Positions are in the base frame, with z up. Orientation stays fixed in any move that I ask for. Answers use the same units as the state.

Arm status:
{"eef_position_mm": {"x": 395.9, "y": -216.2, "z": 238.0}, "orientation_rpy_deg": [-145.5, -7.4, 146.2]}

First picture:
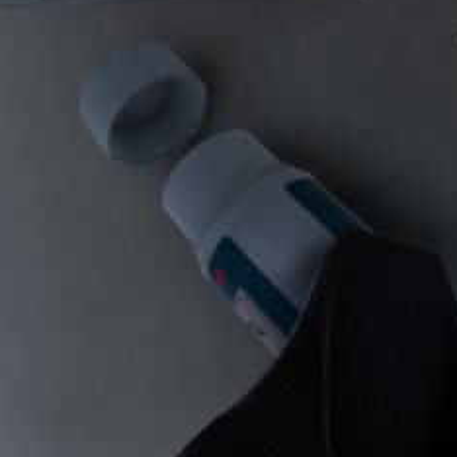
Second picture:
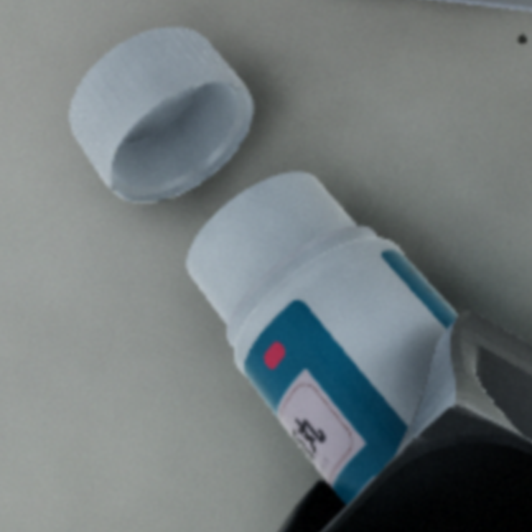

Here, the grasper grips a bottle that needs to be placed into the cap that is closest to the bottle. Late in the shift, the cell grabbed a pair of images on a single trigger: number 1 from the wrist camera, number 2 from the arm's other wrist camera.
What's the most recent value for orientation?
[-145.5, -7.4, 146.2]
